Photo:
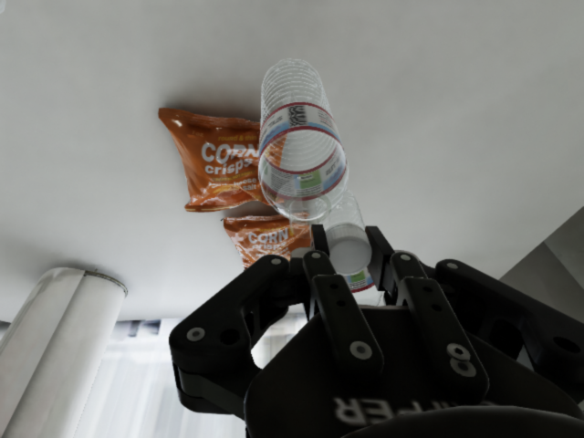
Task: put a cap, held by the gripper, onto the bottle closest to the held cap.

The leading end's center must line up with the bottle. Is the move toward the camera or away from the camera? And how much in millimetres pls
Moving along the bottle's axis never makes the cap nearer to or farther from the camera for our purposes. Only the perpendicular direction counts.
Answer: toward, 11 mm

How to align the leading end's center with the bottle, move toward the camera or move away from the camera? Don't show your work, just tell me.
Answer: toward

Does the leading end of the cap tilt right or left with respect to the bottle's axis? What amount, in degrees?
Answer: right, 1°

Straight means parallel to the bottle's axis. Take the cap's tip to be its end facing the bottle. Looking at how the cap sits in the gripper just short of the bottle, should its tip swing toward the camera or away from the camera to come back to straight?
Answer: Its tip should swing 19° toward the camera.

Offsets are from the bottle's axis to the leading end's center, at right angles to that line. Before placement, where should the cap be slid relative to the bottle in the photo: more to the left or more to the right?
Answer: It should be slid more to the left.

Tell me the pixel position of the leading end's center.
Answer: [344, 242]

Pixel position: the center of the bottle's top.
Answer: [308, 210]

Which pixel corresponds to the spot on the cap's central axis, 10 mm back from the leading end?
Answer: [346, 252]

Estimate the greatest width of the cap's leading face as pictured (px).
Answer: 47 px

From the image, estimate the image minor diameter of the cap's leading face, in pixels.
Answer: 38 px

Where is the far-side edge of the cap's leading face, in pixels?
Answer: [346, 260]

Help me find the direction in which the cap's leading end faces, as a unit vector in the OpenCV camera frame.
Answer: [0.02, -0.50, 0.87]

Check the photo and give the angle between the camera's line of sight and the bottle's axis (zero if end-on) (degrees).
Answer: 47°

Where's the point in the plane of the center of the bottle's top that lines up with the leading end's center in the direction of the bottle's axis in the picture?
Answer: [337, 216]

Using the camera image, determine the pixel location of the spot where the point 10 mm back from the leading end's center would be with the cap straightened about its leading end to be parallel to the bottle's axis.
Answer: [347, 256]

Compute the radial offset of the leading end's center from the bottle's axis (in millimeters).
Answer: 21 mm
